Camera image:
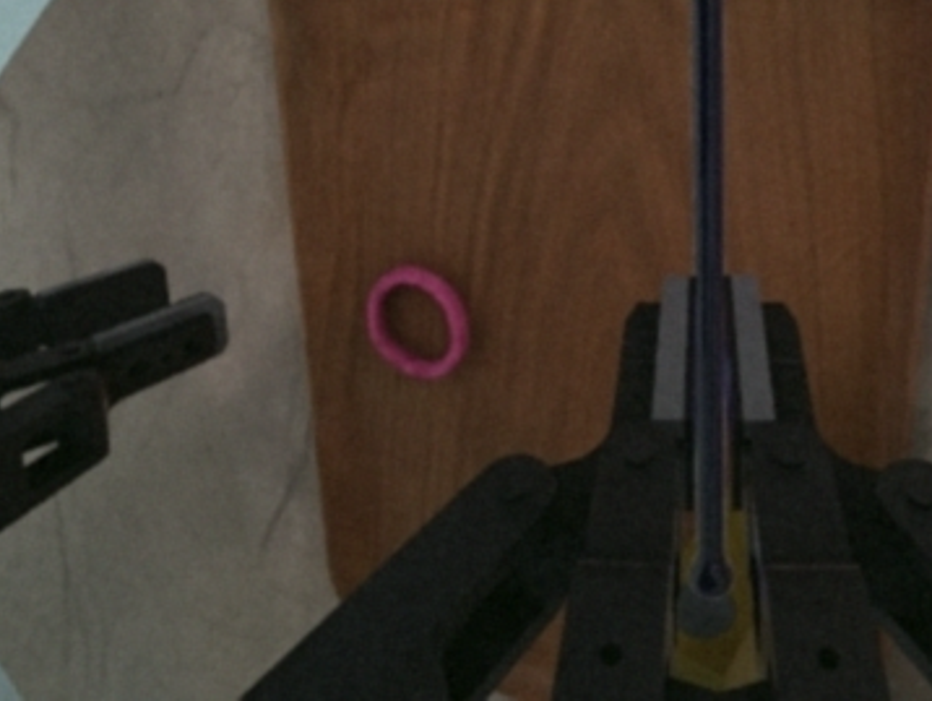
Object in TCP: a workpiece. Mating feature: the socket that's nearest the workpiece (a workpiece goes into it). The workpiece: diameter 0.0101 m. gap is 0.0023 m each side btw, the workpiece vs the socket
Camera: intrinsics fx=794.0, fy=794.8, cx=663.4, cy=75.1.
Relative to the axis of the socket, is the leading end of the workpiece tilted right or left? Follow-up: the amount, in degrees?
Right, 2°
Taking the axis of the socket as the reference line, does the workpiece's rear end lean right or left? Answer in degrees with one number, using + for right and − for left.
-2
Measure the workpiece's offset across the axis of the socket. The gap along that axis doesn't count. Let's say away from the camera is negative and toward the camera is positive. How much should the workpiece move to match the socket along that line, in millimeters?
-9.1 mm
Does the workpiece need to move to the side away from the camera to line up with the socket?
Yes
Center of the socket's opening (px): (702, 608)
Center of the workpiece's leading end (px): (711, 589)
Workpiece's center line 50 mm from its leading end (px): (709, 384)
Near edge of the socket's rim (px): (700, 636)
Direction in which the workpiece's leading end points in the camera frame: [0.02, 0.98, 0.21]
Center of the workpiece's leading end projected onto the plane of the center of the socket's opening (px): (709, 644)
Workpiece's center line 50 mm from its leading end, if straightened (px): (719, 386)
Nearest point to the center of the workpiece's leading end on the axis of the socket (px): (704, 555)
